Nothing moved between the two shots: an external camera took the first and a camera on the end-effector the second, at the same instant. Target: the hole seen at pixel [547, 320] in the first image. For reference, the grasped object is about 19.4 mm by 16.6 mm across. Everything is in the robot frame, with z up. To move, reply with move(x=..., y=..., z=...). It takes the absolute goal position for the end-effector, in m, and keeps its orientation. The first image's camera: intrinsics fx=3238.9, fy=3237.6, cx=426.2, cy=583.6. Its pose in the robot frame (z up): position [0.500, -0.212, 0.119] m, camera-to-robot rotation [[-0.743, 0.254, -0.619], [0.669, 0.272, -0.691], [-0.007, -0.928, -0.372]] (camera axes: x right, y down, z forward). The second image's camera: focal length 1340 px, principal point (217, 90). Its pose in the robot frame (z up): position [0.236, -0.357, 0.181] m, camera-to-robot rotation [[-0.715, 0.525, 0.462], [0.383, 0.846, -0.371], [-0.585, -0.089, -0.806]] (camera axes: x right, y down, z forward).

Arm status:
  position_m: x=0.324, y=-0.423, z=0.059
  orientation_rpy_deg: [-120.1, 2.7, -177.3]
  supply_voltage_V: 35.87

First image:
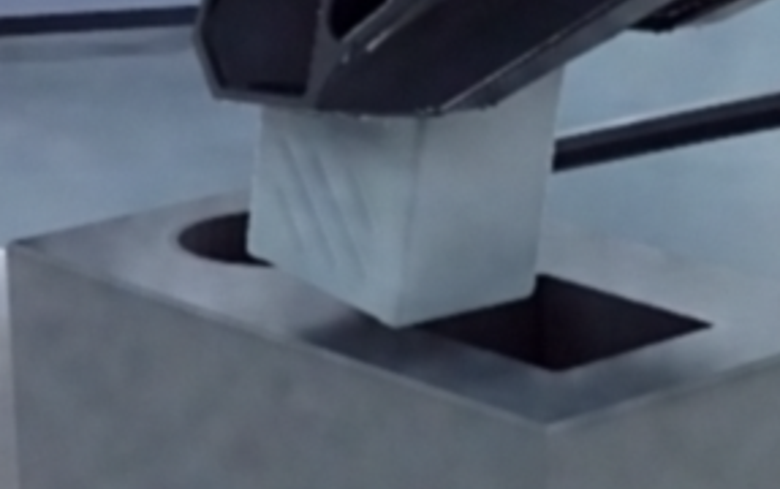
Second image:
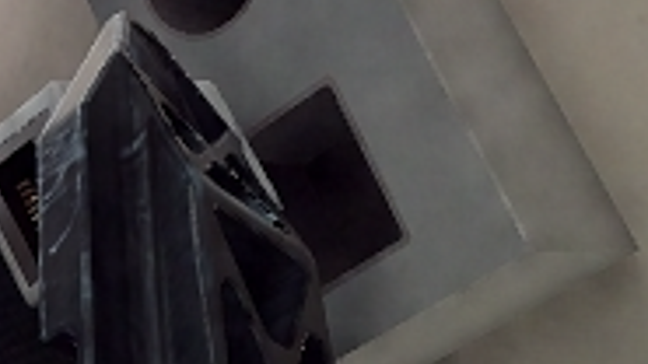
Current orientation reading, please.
[-120.1, 2.7, -177.3]
